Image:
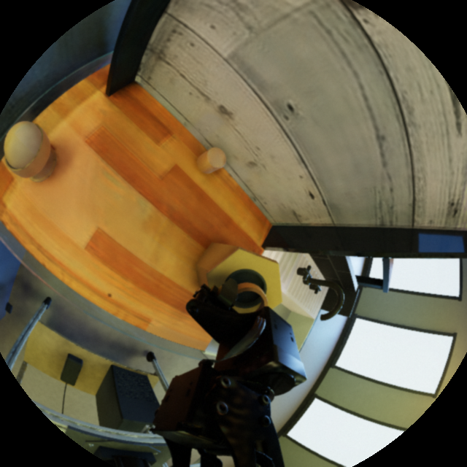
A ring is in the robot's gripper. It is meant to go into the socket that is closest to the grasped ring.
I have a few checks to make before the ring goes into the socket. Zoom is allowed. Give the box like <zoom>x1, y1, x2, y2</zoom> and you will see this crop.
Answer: <zoom>180, 250, 280, 350</zoom>
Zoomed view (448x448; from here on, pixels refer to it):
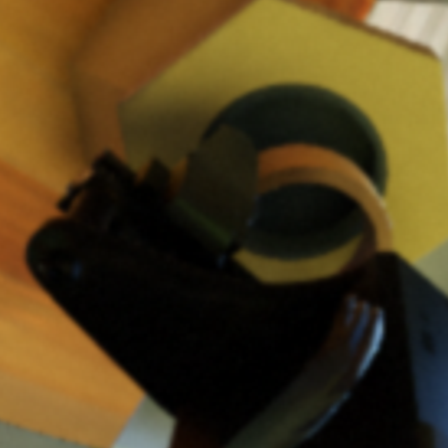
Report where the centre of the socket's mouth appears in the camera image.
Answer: (291, 175)
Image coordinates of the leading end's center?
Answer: (294, 225)
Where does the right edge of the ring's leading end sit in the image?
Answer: (380, 219)
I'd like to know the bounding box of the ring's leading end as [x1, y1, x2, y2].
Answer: [207, 143, 380, 300]
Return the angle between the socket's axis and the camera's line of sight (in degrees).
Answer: 21.9
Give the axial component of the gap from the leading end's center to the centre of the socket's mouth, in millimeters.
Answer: 10
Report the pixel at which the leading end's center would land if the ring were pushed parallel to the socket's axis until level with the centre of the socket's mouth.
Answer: (294, 208)
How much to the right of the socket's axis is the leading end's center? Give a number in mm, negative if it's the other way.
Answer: 1
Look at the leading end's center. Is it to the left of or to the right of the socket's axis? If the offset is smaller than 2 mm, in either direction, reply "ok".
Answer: ok
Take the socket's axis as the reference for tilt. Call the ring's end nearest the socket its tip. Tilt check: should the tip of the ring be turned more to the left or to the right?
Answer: right
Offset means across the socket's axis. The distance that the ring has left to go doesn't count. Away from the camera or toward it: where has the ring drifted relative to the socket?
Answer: Away from it
